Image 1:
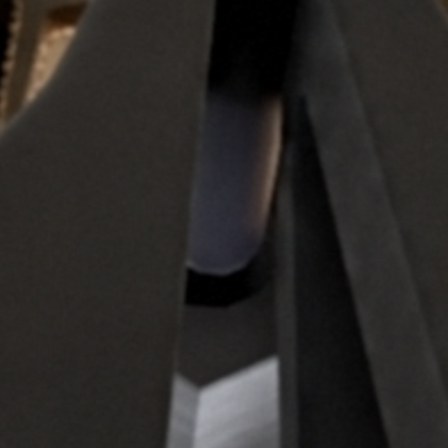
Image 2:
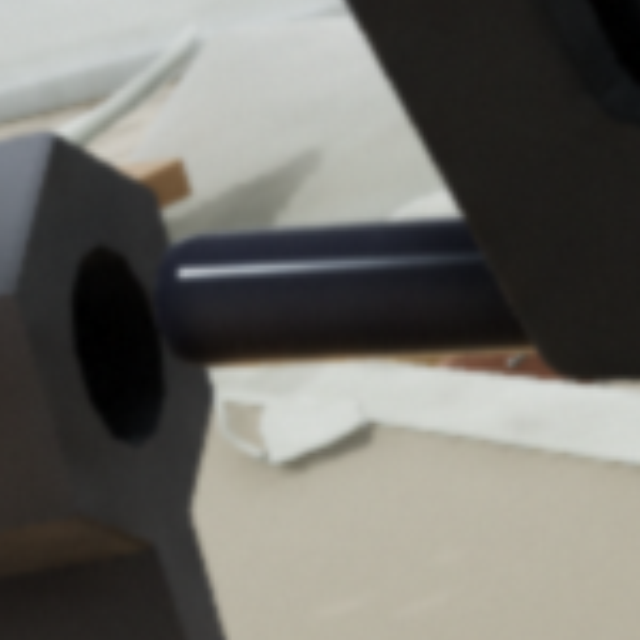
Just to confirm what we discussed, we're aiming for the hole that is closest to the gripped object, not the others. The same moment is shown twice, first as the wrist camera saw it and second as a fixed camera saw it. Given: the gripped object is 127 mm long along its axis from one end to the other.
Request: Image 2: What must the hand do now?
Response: Swing the gripped object's tail end 8° up in the image, pivoting on its leading end. Move the gripped object 1.8 mm down in the image. Then guide it straight in.
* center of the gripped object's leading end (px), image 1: (212, 242)
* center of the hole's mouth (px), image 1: (209, 242)
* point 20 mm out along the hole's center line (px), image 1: (226, 115)
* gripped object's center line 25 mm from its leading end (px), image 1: (242, 33)
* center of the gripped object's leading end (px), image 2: (168, 302)
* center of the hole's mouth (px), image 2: (118, 346)
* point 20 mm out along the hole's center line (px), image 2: (453, 276)
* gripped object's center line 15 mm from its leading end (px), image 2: (426, 287)
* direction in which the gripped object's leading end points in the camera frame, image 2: [-0.91, 0.03, 0.41]
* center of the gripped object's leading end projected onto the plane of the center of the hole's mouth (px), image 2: (108, 315)
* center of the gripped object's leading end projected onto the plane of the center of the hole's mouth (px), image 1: (210, 263)
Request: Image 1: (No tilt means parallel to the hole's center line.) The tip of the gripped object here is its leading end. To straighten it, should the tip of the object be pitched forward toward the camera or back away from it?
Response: The tip should be pitched back away from the camera.
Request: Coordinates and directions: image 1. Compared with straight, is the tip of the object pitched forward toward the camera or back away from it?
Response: The tip is pitched forward toward the camera.
